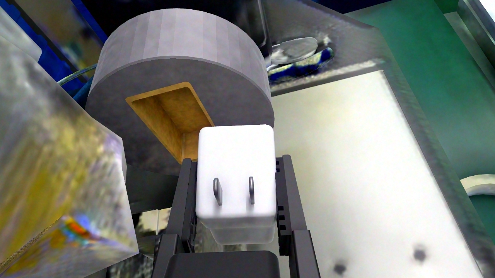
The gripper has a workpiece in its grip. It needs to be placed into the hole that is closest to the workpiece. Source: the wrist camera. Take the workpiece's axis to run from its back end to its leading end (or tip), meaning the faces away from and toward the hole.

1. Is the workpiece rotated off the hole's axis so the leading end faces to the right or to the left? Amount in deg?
2° right

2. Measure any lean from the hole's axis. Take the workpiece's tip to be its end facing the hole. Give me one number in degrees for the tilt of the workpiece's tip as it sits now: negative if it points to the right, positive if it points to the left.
-2°

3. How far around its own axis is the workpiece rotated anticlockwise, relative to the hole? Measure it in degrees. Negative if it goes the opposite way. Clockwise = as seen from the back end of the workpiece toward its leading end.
-13

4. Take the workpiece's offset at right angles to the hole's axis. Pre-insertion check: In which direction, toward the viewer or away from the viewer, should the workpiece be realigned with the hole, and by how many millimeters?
Away from the viewer, 16.6 mm

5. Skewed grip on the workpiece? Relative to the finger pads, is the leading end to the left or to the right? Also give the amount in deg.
0°

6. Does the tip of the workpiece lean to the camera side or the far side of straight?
It leans to the camera side, by 11°.

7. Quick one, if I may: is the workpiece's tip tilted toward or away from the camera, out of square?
Toward

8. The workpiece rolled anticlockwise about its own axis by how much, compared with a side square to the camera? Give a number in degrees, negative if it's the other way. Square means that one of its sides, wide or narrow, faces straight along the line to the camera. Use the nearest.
3
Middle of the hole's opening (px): (183, 129)
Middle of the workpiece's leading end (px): (240, 153)
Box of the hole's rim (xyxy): [130, 86, 227, 162]
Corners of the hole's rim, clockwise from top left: (130, 101), (188, 86), (227, 151), (180, 162)
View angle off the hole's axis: 51°
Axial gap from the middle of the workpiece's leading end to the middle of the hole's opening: 29.9 mm
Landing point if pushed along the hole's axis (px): (236, 110)
